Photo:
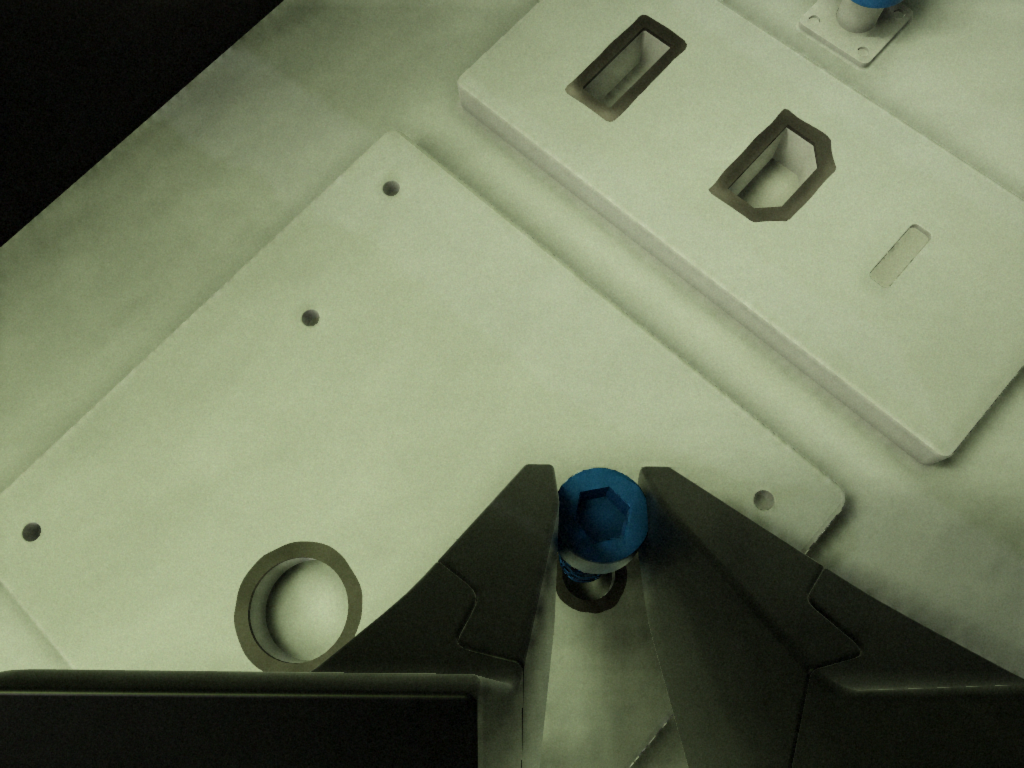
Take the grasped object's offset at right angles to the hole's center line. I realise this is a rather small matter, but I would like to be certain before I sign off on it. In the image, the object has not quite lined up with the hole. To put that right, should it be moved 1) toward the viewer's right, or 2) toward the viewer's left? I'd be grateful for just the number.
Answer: 1
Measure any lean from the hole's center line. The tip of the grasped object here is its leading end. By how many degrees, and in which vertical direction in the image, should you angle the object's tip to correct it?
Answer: 8° up
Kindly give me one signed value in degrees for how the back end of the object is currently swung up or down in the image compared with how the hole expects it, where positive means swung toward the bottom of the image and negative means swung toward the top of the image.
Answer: -8°
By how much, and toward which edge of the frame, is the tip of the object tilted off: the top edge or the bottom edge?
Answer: 8° toward the bottom edge
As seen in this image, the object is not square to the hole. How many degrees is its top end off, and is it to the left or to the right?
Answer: 4 degrees, to the right
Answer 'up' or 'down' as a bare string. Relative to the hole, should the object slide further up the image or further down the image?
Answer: down
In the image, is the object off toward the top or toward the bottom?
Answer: Top
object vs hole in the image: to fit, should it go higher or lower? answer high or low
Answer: low
